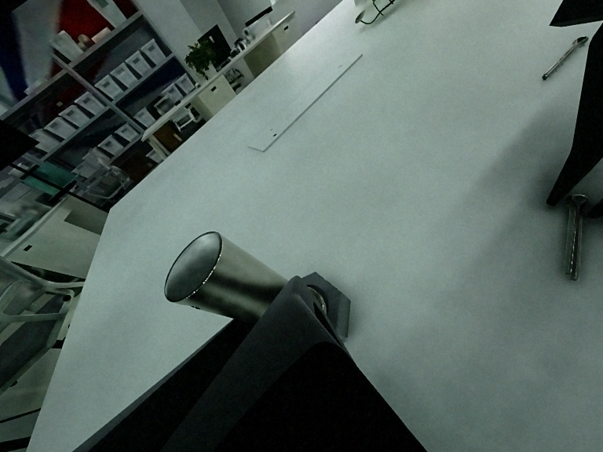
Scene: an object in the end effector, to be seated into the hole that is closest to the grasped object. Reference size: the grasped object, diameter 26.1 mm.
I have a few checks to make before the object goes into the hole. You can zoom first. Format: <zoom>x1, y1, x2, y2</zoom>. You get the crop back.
<zoom>110, 152, 410, 452</zoom>
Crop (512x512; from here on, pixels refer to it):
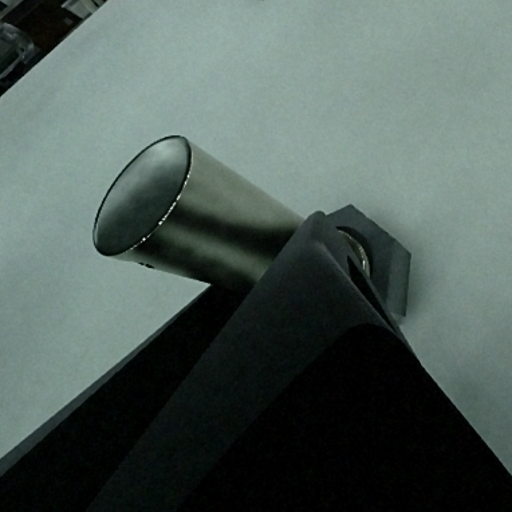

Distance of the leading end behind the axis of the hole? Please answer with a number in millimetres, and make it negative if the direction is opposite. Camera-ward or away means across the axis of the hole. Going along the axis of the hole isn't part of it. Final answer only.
-9.1

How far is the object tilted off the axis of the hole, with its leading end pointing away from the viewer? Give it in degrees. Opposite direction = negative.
-1

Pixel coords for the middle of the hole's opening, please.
[338, 262]

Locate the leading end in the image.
[329, 275]

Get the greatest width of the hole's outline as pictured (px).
78 px

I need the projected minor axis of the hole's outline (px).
65 px

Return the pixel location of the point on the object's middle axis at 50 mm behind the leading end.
[207, 219]

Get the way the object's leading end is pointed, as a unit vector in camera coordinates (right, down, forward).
[0.45, 0.55, 0.70]

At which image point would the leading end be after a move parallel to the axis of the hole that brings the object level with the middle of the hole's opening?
[355, 286]
